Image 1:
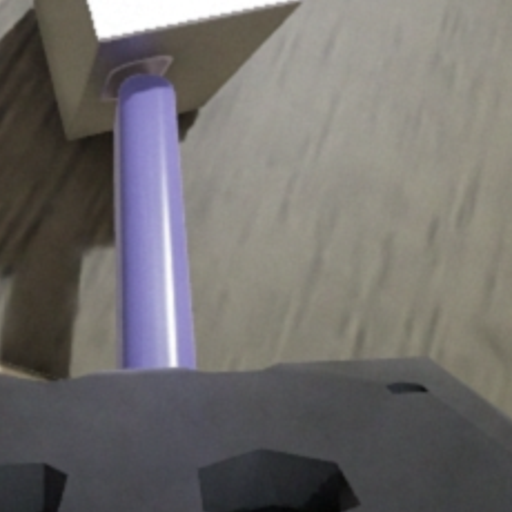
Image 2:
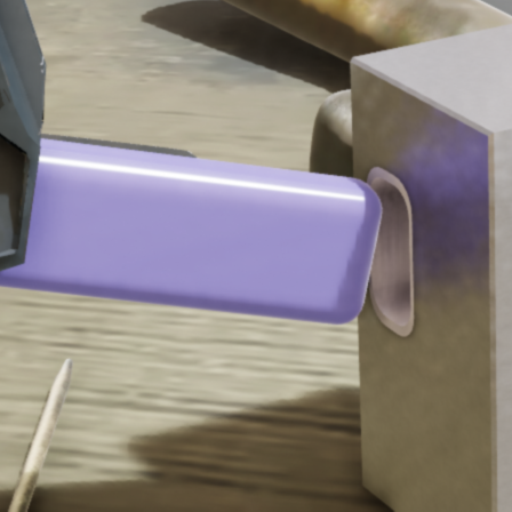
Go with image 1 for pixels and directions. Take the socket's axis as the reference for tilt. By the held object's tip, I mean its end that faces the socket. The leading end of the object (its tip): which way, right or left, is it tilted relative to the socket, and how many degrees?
Right, 12°
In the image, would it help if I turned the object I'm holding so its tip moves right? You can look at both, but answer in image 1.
No
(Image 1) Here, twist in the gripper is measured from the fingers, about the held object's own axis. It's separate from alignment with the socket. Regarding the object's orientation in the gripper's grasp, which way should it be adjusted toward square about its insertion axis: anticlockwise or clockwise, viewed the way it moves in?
Anticlockwise
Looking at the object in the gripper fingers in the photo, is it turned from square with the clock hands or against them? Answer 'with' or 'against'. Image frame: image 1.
with
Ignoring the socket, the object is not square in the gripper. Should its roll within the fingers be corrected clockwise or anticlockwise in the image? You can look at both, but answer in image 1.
Anticlockwise
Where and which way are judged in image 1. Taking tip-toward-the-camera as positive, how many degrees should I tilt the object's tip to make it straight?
18 degrees
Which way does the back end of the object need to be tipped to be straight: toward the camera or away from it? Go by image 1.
The back end needs to be tipped away from the camera.
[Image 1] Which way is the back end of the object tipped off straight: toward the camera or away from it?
The back end is tipped toward the camera.
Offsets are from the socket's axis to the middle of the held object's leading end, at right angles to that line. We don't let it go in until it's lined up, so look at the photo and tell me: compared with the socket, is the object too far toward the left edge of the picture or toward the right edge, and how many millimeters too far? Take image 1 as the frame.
Toward the right edge, 1 mm
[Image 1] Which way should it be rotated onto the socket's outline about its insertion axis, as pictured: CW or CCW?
CW
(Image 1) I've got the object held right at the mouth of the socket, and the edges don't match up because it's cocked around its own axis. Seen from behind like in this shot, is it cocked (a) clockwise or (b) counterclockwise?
b
